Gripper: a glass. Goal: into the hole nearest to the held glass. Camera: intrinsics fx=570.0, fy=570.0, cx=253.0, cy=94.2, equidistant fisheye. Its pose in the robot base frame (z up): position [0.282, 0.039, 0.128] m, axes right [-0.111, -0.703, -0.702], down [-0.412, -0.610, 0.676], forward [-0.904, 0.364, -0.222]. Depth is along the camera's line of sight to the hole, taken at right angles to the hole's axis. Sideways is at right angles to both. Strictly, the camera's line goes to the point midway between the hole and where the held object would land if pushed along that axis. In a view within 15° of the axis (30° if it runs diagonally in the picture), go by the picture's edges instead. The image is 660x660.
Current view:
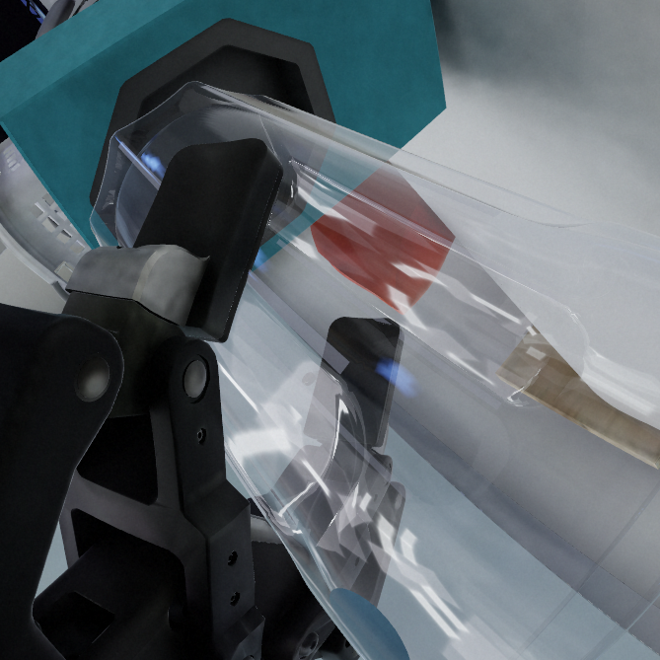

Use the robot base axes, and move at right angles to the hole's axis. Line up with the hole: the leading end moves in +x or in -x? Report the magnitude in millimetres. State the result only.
2.6 mm -x
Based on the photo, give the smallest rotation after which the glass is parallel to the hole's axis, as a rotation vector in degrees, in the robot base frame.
[-1, 0, -2]
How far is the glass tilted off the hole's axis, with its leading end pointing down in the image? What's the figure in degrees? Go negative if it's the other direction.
1
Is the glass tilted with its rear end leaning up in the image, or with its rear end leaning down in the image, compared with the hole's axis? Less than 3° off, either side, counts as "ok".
ok
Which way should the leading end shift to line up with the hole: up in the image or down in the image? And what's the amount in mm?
13.0 mm up
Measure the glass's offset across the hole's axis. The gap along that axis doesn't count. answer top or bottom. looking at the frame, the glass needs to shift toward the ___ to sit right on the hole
top
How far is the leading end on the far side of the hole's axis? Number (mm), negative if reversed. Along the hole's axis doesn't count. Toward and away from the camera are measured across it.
-4.5
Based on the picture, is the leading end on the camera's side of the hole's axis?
Yes
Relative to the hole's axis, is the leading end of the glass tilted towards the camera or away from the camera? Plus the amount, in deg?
2° away
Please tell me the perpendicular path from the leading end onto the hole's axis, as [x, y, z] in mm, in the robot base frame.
[-2.6, -1.5, -13.4]
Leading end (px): [196, 188]
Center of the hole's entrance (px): [226, 159]
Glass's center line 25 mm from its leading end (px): [240, 226]
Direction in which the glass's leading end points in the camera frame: [-0.55, -0.29, 0.78]
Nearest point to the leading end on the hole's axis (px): [232, 163]
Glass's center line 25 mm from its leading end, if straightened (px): [240, 229]
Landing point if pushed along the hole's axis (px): [191, 183]
